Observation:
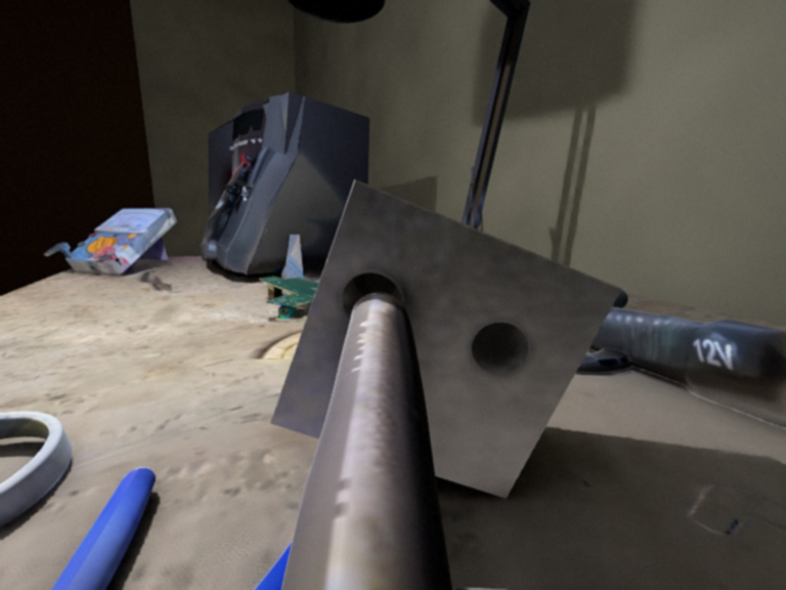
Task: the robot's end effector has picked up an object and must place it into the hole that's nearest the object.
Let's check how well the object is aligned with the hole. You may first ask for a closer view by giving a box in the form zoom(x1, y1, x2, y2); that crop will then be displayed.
zoom(250, 210, 540, 500)
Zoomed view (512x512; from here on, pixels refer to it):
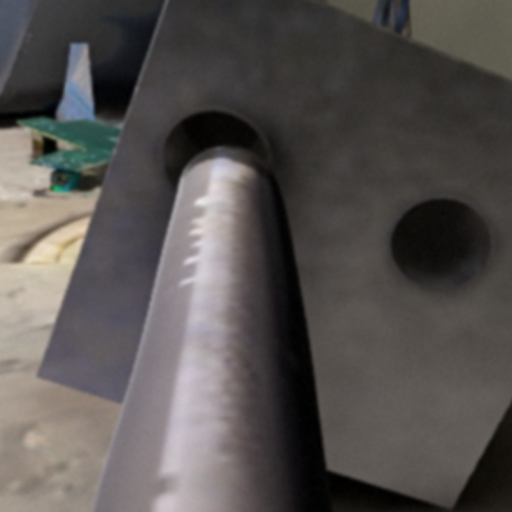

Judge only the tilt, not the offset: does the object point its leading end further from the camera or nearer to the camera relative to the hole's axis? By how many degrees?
Nearer, 3.6°

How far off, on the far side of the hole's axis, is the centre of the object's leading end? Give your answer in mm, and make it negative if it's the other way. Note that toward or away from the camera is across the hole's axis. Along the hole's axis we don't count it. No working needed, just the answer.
5

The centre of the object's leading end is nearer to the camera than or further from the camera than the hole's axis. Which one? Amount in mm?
Further, 5 mm

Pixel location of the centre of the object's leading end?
[229, 191]

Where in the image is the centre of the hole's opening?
[215, 161]

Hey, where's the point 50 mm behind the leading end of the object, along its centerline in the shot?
[227, 368]

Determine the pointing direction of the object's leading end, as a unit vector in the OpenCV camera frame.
[-0.03, -0.29, 0.96]

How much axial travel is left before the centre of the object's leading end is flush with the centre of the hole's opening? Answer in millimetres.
Hard to tell from nearly end-on: roughly 0 to 11 mm. A side view would settle it.

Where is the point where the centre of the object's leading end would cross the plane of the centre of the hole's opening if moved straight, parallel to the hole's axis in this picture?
[229, 189]
